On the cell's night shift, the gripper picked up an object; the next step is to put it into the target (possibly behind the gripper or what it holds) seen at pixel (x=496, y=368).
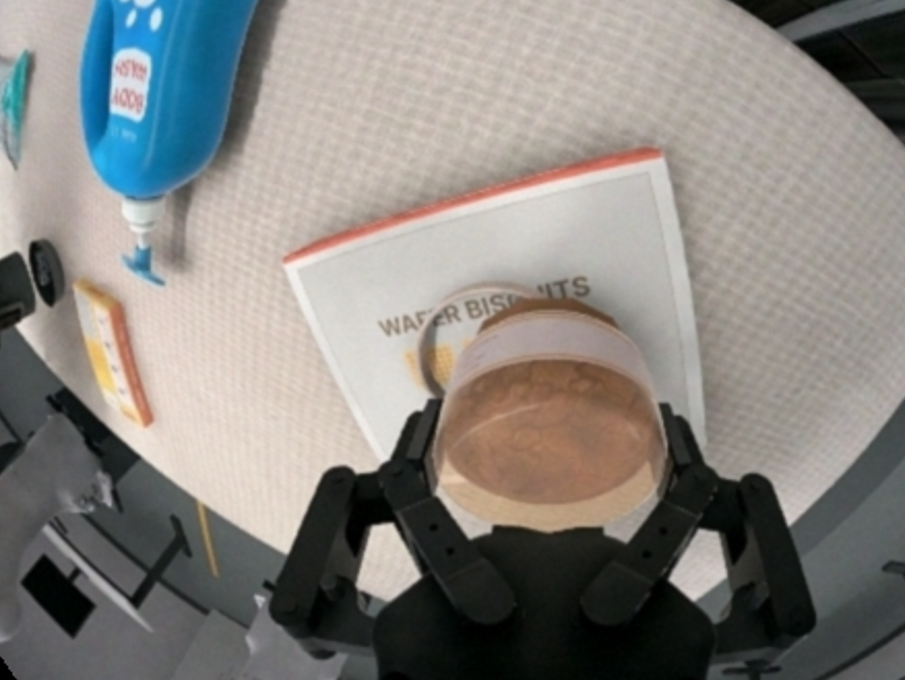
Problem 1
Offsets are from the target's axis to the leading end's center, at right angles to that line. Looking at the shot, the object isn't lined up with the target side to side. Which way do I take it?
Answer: Left
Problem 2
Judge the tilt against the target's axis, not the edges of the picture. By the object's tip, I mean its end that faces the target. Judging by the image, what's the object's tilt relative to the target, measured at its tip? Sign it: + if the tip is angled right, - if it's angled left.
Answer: -4.3°
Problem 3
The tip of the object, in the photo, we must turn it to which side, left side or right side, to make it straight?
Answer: right
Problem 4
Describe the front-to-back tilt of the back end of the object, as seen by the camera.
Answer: Leaning away from the camera
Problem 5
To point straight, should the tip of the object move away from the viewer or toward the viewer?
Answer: away
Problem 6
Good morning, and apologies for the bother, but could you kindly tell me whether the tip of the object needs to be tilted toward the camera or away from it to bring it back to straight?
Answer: Away
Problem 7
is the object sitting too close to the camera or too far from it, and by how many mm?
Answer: too close to the camera, 10.5 mm
